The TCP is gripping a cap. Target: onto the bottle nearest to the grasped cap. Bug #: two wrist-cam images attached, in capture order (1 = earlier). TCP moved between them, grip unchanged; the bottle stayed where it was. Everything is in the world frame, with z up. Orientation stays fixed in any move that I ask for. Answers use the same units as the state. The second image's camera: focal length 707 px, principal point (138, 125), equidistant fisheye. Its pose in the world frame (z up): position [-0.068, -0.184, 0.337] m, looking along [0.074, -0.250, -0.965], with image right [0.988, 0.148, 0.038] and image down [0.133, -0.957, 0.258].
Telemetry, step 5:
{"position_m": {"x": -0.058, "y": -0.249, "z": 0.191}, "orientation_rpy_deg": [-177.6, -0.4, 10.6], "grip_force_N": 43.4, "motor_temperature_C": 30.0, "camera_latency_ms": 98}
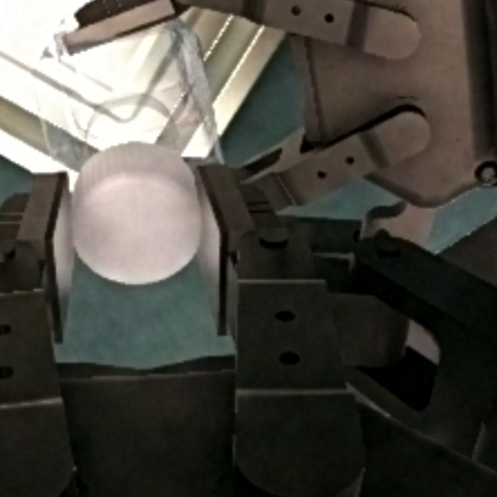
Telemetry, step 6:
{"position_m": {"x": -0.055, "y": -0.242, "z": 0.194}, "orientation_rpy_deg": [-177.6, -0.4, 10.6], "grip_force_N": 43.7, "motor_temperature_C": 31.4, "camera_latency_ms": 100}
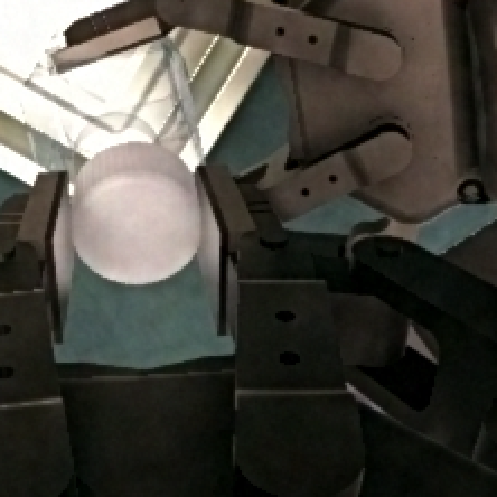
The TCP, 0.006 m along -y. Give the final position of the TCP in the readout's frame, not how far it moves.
{"x": -0.055, "y": -0.248, "z": 0.194}

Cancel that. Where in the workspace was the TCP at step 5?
{"x": -0.058, "y": -0.249, "z": 0.191}
